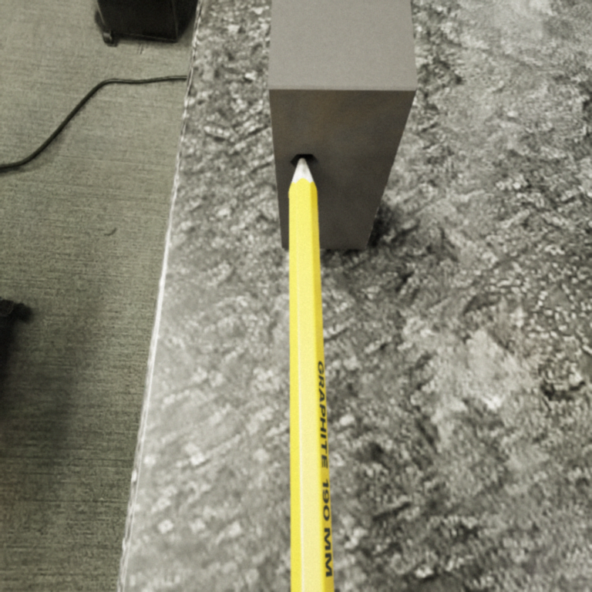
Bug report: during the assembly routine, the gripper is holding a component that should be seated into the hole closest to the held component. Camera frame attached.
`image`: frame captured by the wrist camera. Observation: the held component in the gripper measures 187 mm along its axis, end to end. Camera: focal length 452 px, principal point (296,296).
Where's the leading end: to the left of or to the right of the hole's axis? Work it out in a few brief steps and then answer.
Leading end at (302,159), hole at (304,162)
Gap along the axis ≈ 1.2 mm
Pushed straight in, it lands at (302,156)
Its miss has a component of 2.5 px left
Scale that way ≈ 3.47 px/mm
Offset = 2.5 / 3.47 = 0.7 mm
Answer: left

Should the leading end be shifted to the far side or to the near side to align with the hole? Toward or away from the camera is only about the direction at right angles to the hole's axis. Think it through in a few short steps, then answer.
Leading end at (302,159), hole at (304,162)
Gap along the axis ≈ 1.2 mm
Pushed straight in, it lands at (302,156)
Its miss has a component of 5.9 px to the near side
Scale that way ≈ 2.14 px/mm
Offset = 5.9 / 2.14 = 2.8 mm
Answer: far side

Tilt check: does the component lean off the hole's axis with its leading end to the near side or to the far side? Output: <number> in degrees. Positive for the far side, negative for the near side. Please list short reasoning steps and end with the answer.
If it were straight, the component would be seen about 54° from end-on
It's seen about 45° from end-on
Its tail end leans 54 - 45 = 9° to the near side, so its leading end points to the far side
Answer: 9

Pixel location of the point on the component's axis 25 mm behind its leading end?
(303,231)

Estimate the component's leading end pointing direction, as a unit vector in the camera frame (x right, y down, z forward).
[-0.01, -0.88, 0.47]

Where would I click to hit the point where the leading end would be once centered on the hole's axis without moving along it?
(304,165)

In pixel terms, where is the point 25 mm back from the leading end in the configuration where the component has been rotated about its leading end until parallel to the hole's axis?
(300,238)
